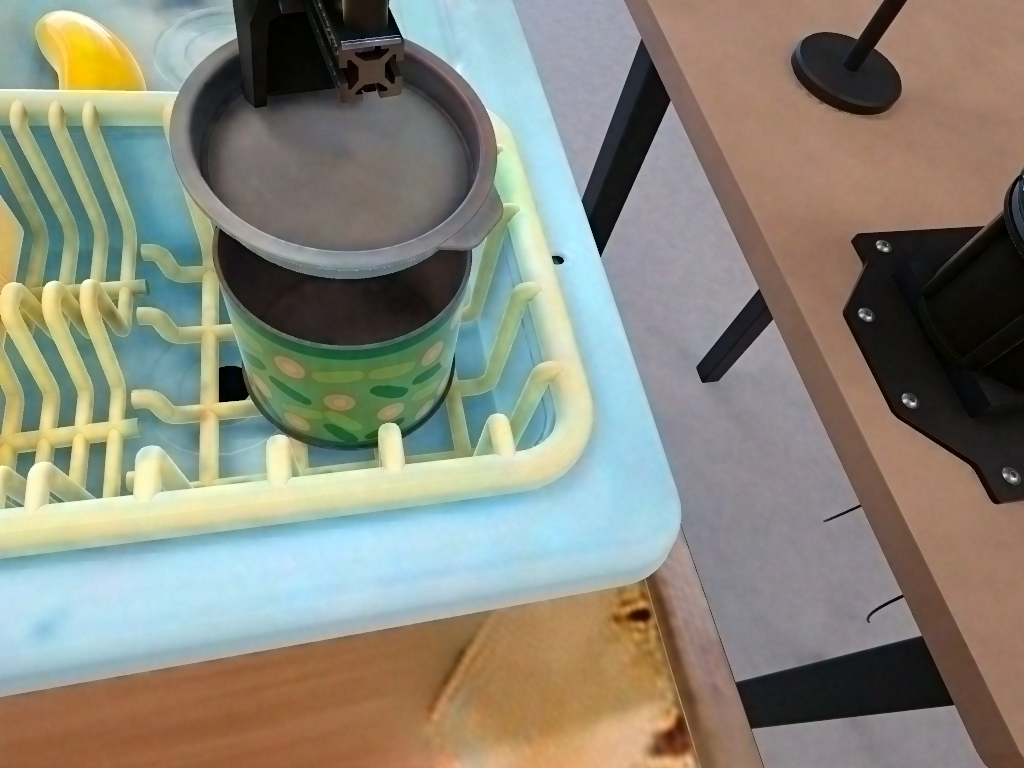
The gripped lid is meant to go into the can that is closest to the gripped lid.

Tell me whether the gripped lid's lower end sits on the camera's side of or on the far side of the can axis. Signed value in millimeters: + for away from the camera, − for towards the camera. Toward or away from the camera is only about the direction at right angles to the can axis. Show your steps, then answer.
Leading end at (342, 166), can at (347, 244)
Gap along the axis ≈ 26.1 mm
Pushed straight in, it lands at (346, 245)
Its miss has a component of 1.1 px towards the camera
Scale that way ≈ 3.06 px/mm
Offset = 1.1 / 3.06 = 0.4 mm
Answer: -0.4
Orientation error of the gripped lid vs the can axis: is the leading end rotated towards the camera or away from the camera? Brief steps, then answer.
Leading end at (342, 166)
10 mm back along its center line: (341, 132)
If it were straight, that would be at (340, 129)
The difference has a component of 3.0 px towards the camera
At about 3.35 px/mm, that's 3.0 / 3.35 = 0.9 mm
Its top leans asin(0.9 / 10) = 5° that way, so its leading end points away from the camera
Answer: away
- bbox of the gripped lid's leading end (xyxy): [200, 68, 474, 279]
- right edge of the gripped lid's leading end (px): (474, 170)
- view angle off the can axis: 41 degrees
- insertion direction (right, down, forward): [-0.18, 0.49, 0.85]
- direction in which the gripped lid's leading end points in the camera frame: [-0.20, 0.41, 0.89]
